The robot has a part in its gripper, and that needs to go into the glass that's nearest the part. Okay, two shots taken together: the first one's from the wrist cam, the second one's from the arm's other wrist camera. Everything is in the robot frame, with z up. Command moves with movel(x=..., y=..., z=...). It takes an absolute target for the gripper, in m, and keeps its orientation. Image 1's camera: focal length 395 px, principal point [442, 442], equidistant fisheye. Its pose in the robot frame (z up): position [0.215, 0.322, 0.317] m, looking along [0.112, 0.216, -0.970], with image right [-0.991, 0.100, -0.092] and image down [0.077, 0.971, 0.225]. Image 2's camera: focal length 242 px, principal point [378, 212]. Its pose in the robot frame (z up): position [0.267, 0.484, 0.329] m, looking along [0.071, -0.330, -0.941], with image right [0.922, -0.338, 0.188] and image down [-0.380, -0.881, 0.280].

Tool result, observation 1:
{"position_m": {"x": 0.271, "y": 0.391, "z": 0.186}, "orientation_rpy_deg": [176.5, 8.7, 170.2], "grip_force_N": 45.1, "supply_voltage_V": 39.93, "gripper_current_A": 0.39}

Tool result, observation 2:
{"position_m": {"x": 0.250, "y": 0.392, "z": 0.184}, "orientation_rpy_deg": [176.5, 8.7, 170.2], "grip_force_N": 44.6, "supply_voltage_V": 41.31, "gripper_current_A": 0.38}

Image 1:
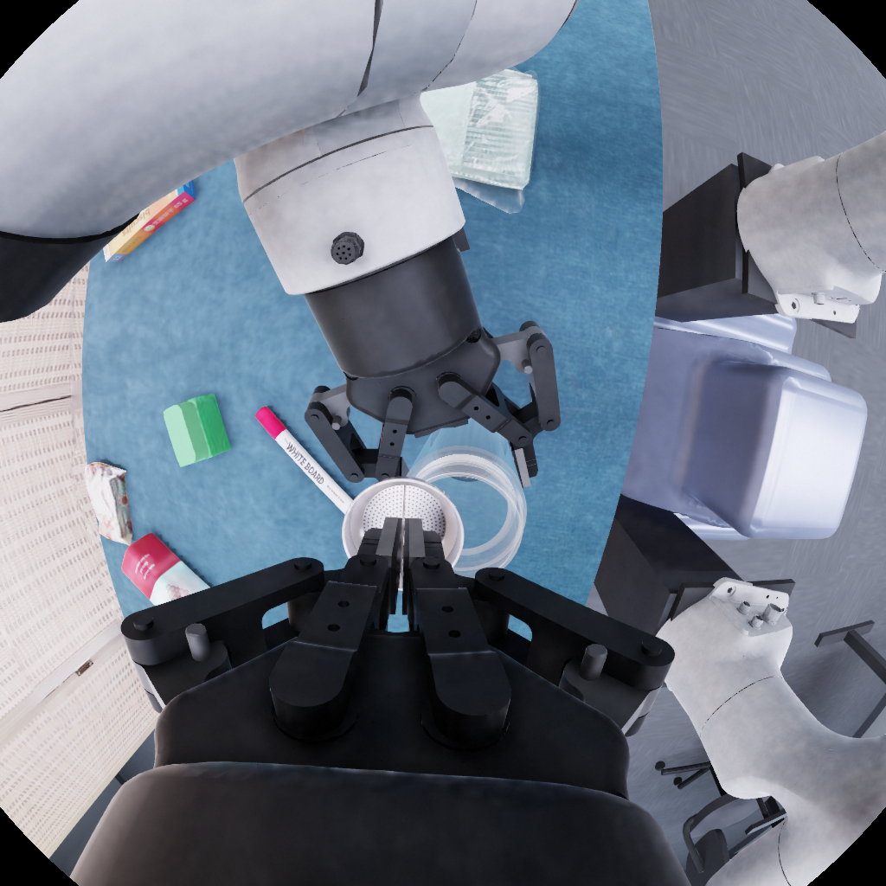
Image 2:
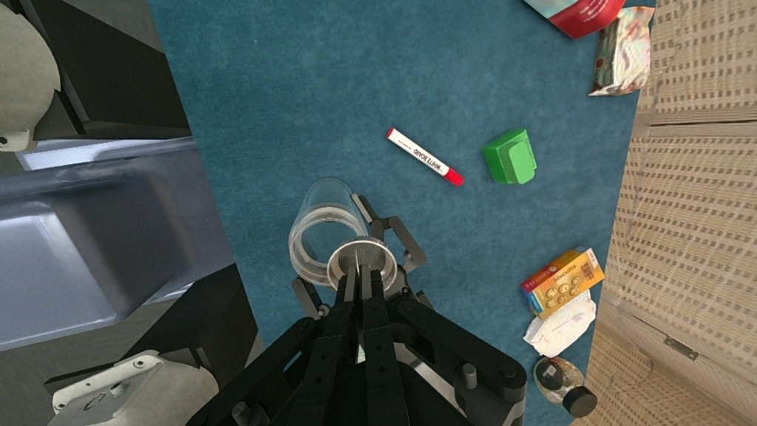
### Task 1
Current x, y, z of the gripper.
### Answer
{"x": 0.250, "y": 0.392, "z": 0.184}

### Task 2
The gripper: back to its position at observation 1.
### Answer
movel(x=0.271, y=0.391, z=0.186)

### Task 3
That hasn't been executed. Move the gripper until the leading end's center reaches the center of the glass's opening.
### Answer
movel(x=0.227, y=0.402, z=0.171)

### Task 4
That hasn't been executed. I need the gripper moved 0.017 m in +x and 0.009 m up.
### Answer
movel(x=0.267, y=0.392, z=0.193)

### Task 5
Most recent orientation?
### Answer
[176.5, 8.7, 170.2]
